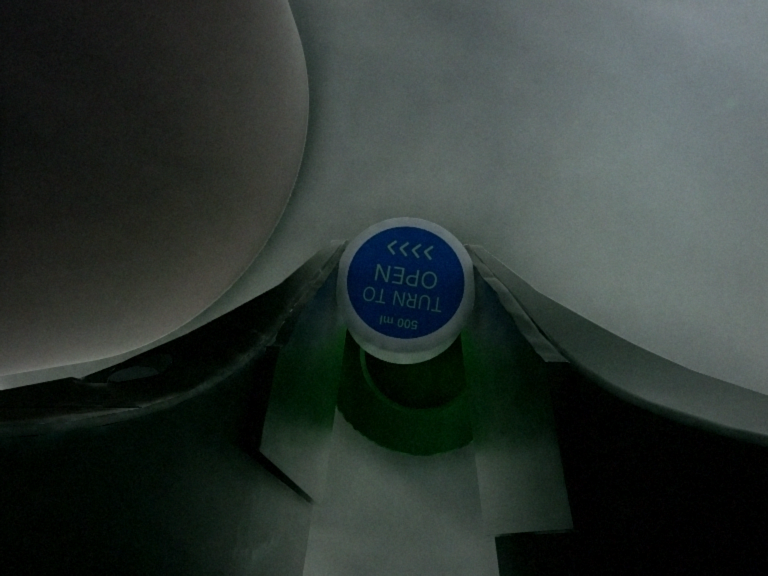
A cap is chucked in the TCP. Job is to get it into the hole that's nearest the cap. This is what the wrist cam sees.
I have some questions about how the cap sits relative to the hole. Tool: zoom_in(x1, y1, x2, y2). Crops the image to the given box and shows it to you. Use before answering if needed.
zoom_in(230, 190, 570, 530)
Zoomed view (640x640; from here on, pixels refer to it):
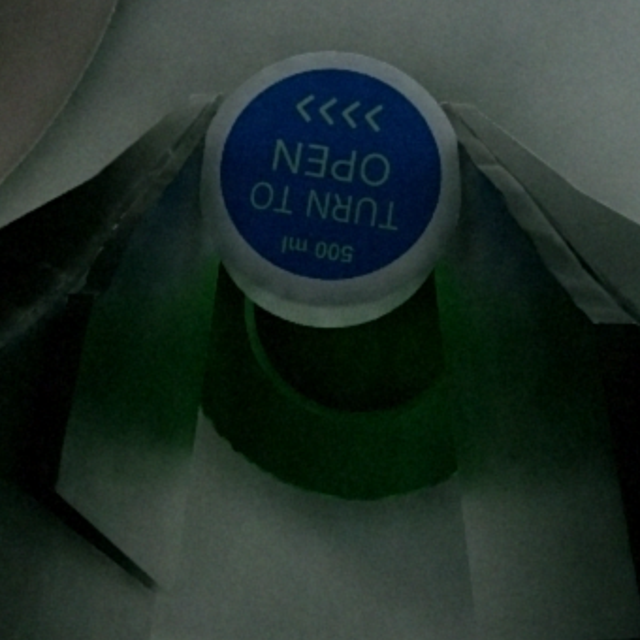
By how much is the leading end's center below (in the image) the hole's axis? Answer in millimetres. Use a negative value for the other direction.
-13.0
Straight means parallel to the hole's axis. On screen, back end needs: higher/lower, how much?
Lower, 11°
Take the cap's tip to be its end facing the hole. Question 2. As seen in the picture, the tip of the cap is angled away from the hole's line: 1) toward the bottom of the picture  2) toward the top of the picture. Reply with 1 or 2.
1
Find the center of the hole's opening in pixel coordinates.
[356, 307]
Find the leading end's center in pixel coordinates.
[328, 208]
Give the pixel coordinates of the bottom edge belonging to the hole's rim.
[357, 422]
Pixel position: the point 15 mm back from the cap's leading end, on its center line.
[330, 174]
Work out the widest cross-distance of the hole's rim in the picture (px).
229 px
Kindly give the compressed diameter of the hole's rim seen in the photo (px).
225 px
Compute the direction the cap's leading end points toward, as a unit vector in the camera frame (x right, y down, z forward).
[0.03, 0.28, 0.96]
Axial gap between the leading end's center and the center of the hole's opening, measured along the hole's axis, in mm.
Unclear when looking along the axis: about 5 to 19 mm. A look from the side would help.
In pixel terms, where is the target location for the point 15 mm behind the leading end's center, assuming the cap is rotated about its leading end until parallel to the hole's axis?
[321, 199]
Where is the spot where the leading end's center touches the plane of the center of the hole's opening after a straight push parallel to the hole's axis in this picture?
[333, 215]
